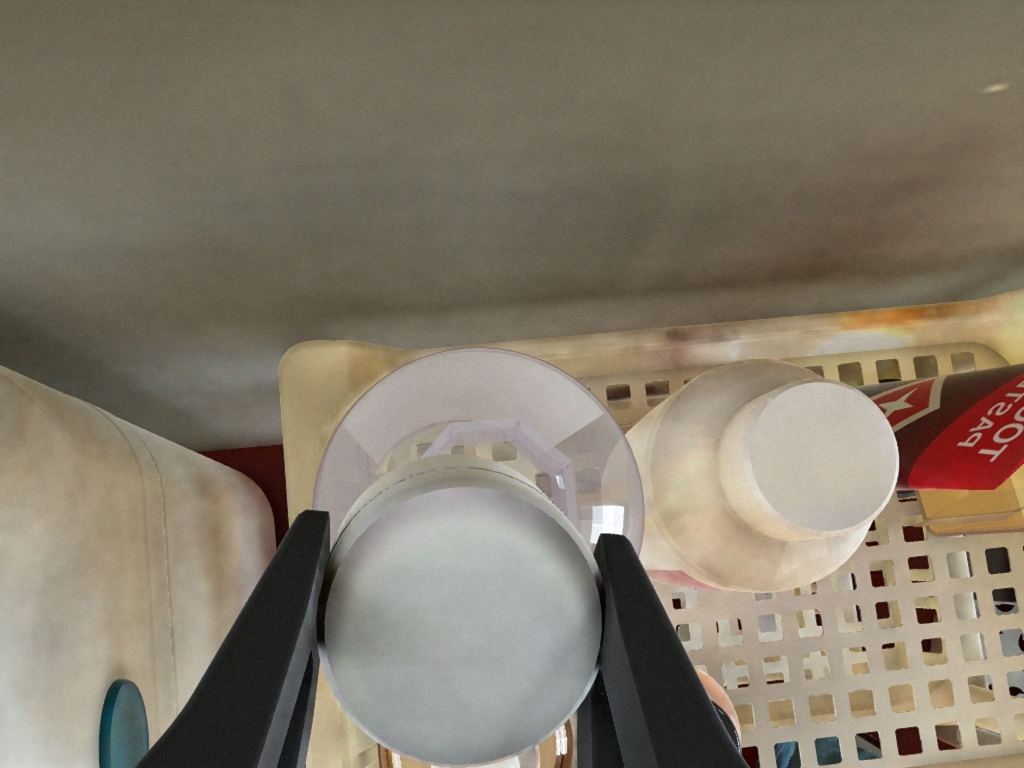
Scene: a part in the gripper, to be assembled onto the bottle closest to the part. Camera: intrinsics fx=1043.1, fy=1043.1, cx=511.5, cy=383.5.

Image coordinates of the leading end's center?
[453, 578]

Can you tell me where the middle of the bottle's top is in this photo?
[492, 504]

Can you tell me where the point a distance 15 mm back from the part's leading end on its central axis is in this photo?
[458, 602]

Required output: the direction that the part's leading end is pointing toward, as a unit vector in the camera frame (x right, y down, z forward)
[-0.10, 0.00, 1.00]

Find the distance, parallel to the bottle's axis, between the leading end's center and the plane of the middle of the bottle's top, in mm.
Can't tell exactly from nearly end-on: about 5 to 22 mm. A look from the side would help.

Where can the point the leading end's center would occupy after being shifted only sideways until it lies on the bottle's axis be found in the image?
[498, 496]

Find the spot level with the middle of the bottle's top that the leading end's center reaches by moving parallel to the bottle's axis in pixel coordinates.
[452, 576]

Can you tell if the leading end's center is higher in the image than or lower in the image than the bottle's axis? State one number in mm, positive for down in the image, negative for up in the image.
10.6

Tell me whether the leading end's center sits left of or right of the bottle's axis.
Left

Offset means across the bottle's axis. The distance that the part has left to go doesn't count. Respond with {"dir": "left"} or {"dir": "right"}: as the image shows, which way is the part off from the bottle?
{"dir": "left"}

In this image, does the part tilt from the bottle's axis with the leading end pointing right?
No

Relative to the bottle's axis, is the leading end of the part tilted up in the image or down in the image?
Up

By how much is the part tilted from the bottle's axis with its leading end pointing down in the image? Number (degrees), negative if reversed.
-9.7

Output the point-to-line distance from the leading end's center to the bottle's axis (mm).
12.1
